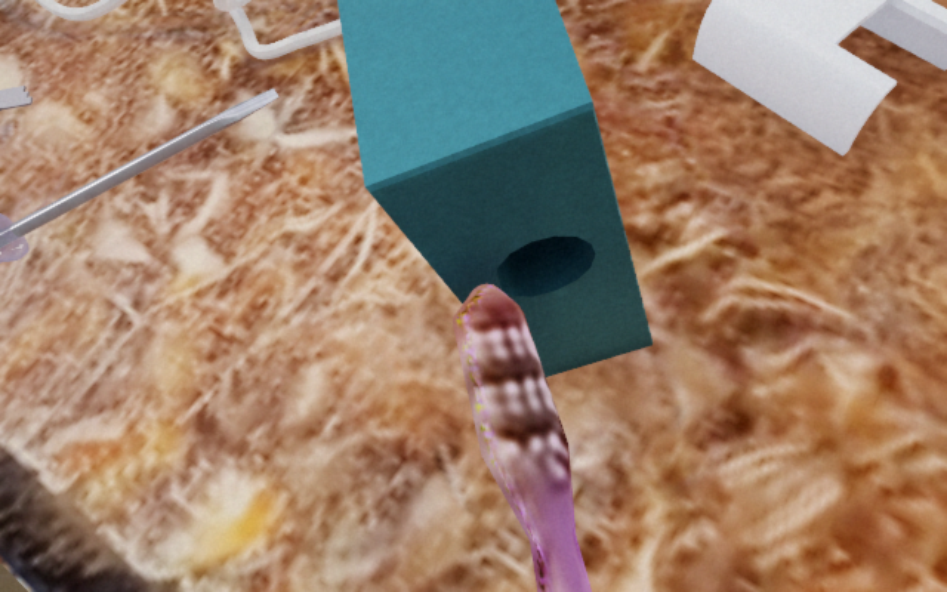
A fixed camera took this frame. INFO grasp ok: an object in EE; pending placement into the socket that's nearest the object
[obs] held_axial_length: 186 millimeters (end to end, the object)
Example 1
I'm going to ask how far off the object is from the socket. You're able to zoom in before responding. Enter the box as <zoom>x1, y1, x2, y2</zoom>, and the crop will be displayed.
<zoom>190, 72, 710, 592</zoom>
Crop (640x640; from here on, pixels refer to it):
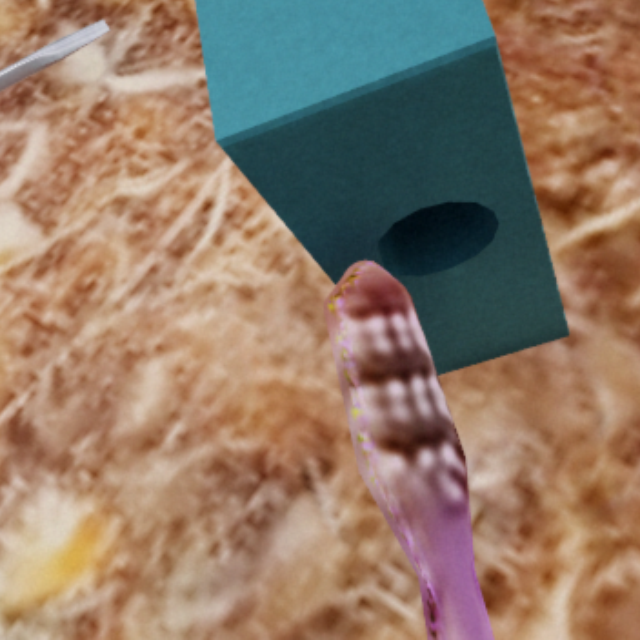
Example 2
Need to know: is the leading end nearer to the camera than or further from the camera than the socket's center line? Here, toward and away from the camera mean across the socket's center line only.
nearer
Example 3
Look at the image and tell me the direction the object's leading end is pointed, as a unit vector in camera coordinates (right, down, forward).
[-0.20, -0.86, 0.46]
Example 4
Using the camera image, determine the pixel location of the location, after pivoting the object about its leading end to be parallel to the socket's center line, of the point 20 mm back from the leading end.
(392, 415)
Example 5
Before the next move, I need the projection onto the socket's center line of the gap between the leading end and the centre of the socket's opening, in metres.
0.0048
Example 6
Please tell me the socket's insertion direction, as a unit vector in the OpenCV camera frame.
[-0.19, -0.86, 0.47]
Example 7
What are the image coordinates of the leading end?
(360, 274)
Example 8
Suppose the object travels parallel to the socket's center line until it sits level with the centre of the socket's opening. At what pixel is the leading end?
(353, 243)
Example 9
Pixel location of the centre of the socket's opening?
(434, 241)
